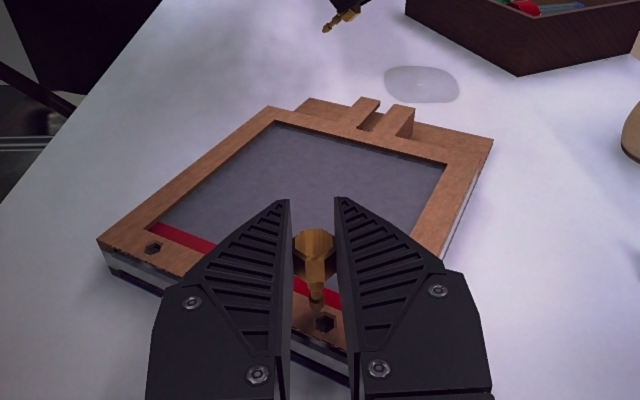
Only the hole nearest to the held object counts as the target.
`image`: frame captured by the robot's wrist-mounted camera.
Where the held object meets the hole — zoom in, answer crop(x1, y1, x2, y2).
crop(260, 230, 370, 340)
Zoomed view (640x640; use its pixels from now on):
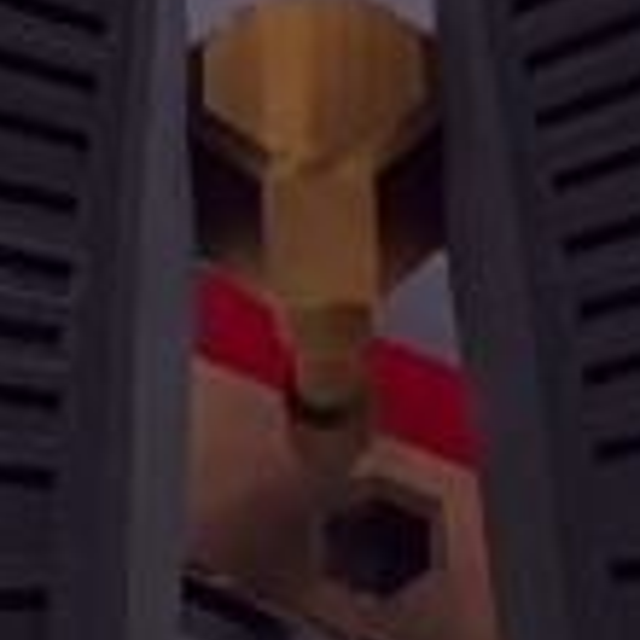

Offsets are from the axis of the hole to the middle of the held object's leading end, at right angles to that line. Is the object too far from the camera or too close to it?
Too far from the camera, by 4 mm.

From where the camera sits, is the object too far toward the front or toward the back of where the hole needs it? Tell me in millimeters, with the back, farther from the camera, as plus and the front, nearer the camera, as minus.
+4 mm

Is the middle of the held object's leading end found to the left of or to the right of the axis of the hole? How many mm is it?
3 mm left

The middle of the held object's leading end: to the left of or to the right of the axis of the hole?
Left
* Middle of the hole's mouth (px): x=377, y=536
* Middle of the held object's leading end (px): x=332, y=467
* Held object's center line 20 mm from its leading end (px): x=322, y=262
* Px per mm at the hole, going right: 15.3
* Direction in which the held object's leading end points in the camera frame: [0.03, 0.78, 0.63]
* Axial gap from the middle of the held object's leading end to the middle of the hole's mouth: 2 mm
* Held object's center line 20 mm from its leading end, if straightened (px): x=326, y=263
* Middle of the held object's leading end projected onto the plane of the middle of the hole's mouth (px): x=333, y=488
